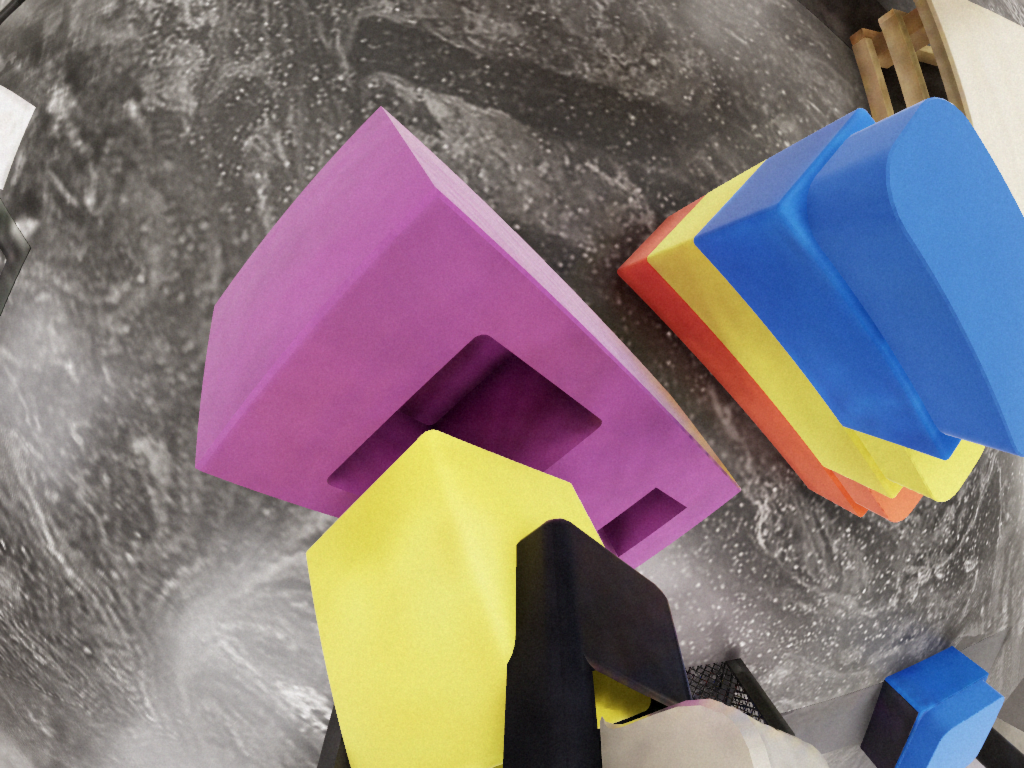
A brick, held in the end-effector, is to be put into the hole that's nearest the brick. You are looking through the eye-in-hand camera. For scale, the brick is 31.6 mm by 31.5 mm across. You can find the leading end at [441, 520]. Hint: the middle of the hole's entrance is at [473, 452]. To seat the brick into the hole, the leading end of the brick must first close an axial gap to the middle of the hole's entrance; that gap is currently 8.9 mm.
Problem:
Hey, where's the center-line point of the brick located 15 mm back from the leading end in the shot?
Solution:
[471, 607]

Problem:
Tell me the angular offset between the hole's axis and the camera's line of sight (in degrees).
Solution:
53.4

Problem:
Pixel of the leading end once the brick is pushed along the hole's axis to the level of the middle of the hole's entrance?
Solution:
[427, 476]

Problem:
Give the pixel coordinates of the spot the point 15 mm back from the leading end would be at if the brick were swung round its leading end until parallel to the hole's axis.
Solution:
[472, 606]

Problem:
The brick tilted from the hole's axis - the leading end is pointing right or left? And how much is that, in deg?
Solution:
0.3° right

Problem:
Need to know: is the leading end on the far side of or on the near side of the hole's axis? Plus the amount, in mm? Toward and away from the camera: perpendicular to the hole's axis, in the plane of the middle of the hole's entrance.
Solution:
1.9 mm to the far side

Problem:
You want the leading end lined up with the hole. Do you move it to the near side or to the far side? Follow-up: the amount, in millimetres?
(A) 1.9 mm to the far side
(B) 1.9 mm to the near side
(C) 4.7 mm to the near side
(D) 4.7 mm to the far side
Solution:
B

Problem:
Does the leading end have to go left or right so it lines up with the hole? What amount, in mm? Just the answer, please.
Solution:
8.4 mm right

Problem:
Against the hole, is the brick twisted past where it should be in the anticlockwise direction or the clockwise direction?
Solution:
anticlockwise

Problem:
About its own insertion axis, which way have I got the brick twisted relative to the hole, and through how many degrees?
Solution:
Counterclockwise, through 3.8 degrees.
